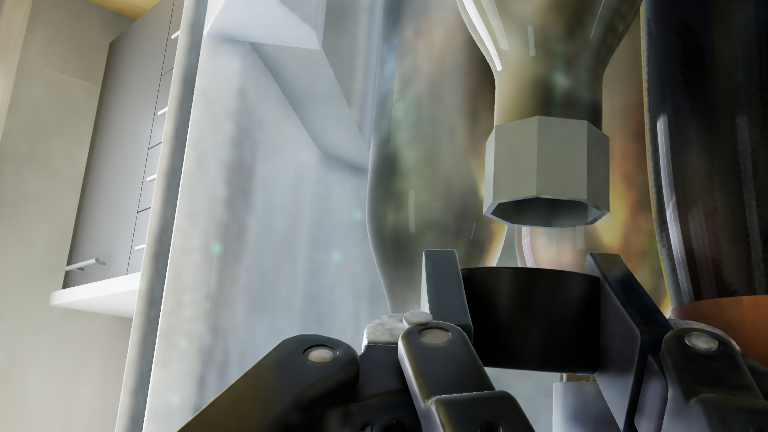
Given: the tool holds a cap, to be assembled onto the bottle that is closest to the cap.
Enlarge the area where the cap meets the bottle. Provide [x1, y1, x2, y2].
[430, 140, 680, 390]
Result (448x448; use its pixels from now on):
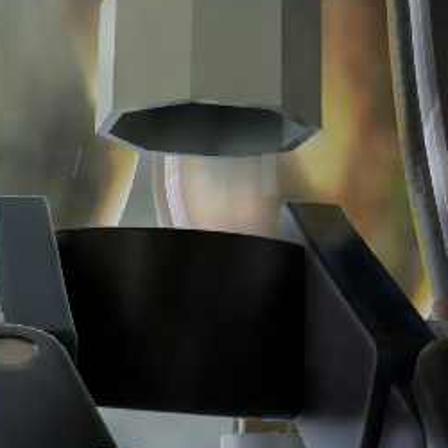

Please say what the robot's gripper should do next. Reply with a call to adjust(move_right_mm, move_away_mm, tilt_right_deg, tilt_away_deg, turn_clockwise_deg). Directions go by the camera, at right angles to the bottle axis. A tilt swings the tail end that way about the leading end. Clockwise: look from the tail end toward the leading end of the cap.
adjust(3.2, -7.5, 1, -5, 0)

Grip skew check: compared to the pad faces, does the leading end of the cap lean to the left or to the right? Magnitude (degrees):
2° right
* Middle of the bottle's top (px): (204, 132)
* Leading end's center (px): (174, 240)
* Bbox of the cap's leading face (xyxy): [45, 225, 309, 253]
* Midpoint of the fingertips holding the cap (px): (152, 274)
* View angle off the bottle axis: 75°
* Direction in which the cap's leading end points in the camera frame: [0.07, -0.98, 0.16]
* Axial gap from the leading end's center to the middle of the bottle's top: 11.3 mm
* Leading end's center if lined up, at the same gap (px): (202, 229)
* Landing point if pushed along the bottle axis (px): (176, 148)
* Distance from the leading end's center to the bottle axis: 8.2 mm
